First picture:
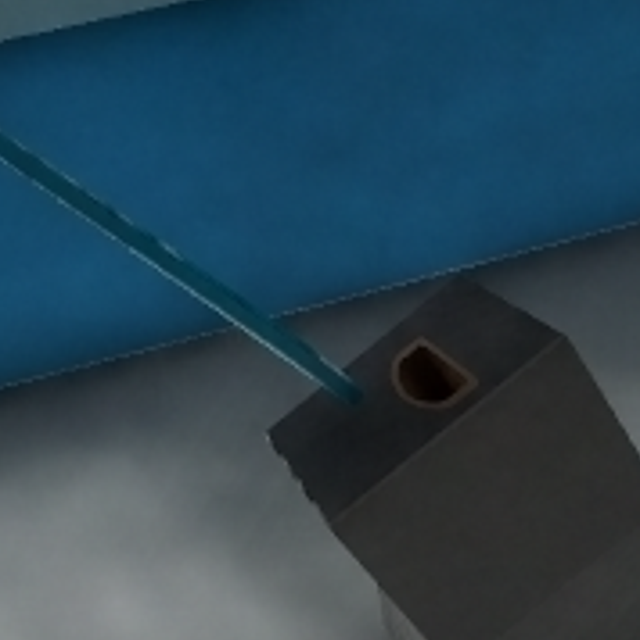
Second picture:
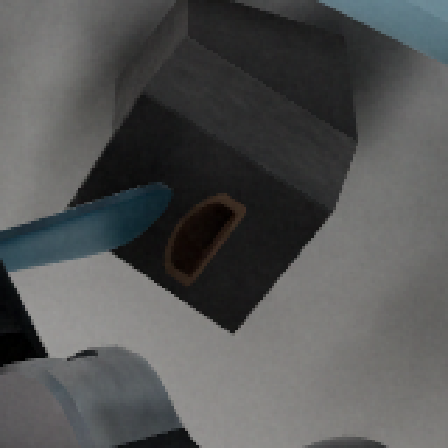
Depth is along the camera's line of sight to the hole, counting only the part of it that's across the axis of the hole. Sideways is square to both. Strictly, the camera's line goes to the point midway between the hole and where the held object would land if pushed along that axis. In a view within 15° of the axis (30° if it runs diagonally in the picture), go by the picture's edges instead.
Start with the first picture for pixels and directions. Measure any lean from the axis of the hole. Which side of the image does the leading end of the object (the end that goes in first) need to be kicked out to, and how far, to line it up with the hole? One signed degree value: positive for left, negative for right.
19°

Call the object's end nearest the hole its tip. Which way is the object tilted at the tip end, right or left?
Right

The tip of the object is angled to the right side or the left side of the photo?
It is angled to the right side.

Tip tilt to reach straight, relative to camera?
8° away from the camera.

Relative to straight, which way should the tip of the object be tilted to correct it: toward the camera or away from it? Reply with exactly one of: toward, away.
away

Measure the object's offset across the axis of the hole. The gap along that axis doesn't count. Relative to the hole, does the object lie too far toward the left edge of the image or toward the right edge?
It lies too far toward the left edge.

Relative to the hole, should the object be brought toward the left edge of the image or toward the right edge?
It should be brought toward the right edge.

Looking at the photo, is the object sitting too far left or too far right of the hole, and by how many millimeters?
Too far left, 8.5 mm
